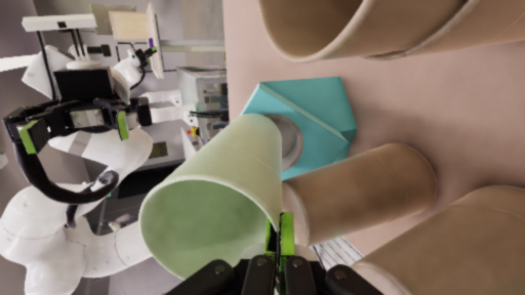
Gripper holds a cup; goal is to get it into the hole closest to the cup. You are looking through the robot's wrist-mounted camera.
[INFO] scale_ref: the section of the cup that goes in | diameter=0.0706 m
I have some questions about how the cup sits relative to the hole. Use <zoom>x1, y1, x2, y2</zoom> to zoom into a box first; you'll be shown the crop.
<zoom>150, 70, 370, 290</zoom>
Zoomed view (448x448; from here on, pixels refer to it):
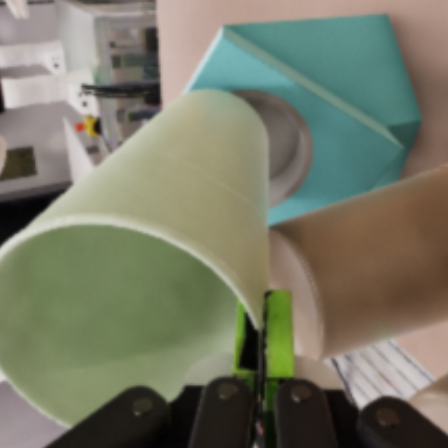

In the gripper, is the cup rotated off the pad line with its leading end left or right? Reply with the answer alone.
Right

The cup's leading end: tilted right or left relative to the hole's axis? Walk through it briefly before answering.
Leading end at (211,142)
50 mm back along its center line: (194,181)
If it were straight, that would be at (208,179)
The difference has a component of 14.3 px left
At about 2.02 px/mm, that's 14.3 / 2.02 = 7.1 mm
Its tail end leans asin(7.1 / 50) = 8° that way, so its leading end points right
Answer: Right

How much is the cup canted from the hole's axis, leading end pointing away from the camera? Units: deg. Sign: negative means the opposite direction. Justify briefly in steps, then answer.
Leading end at (211,142)
50 mm back along its center line: (194,181)
If it were straight, that would be at (208,179)
The difference has a component of 1.9 px away from the camera
At about 1.82 px/mm, that's 1.9 / 1.82 = 1.0 mm
Its tail end leans asin(1.0 / 50) = 1° that way, so its leading end points towards the camera
Answer: -1

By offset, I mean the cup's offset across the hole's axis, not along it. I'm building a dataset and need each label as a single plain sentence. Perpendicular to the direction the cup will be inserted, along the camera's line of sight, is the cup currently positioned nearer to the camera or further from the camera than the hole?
It is positioned nearer to the camera.

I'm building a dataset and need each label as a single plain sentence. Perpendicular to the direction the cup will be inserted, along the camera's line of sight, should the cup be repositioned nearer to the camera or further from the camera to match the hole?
It should be repositioned further from the camera.
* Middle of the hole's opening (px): (246,154)
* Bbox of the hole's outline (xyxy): [187, 97, 305, 206]
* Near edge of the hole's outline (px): (247,97)
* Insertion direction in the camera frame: [0.00, -0.39, 0.92]
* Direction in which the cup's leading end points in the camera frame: [0.14, -0.41, 0.90]
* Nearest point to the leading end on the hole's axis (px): (246,159)
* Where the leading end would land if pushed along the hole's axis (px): (212,138)
